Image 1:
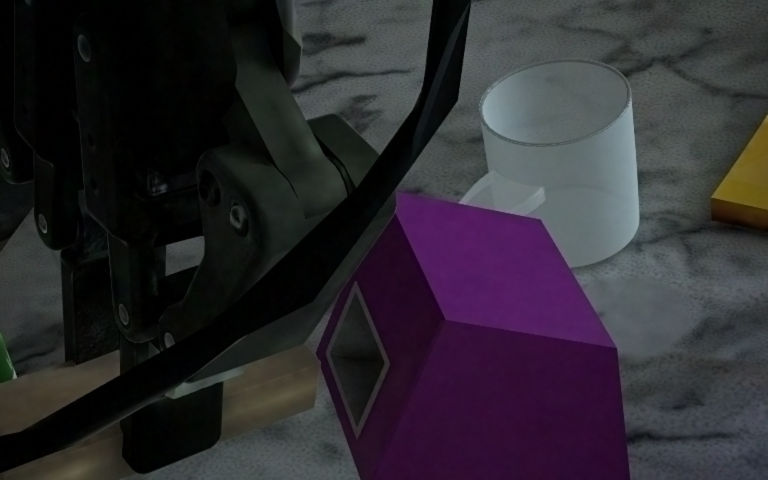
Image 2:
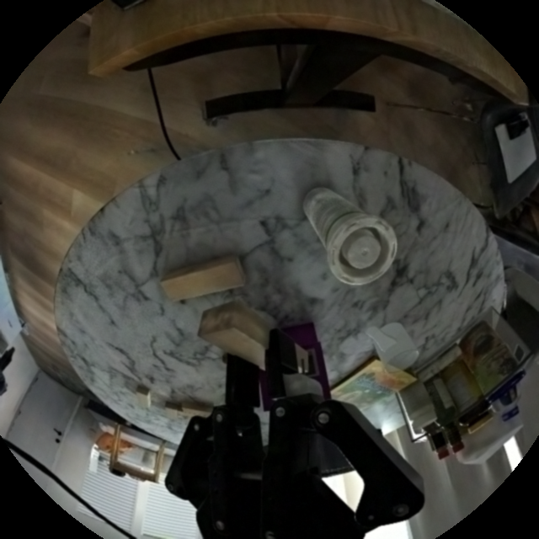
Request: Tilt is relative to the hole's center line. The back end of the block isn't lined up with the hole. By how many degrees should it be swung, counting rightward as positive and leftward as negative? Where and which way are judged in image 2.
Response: +22°

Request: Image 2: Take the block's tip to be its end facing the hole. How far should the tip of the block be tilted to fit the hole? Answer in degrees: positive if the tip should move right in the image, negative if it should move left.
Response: -22°

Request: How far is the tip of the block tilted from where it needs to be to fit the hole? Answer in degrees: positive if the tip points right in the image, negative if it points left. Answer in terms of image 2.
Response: +22°

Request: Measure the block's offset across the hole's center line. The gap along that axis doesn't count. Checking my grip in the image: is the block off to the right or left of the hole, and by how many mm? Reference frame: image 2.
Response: Left, 0.7 mm

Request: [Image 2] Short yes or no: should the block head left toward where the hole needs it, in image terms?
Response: No

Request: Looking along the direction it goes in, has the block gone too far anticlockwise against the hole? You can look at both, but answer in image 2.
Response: No

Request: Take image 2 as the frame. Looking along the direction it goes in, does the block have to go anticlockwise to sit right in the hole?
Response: Yes

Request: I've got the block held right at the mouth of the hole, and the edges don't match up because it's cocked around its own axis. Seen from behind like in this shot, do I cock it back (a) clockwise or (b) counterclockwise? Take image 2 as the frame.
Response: b

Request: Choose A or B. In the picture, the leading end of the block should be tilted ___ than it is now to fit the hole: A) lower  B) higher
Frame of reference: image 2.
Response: B

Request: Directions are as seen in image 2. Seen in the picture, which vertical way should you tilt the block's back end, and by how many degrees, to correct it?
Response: Down, 14°

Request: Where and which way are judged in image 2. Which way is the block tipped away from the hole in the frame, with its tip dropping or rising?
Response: dropping
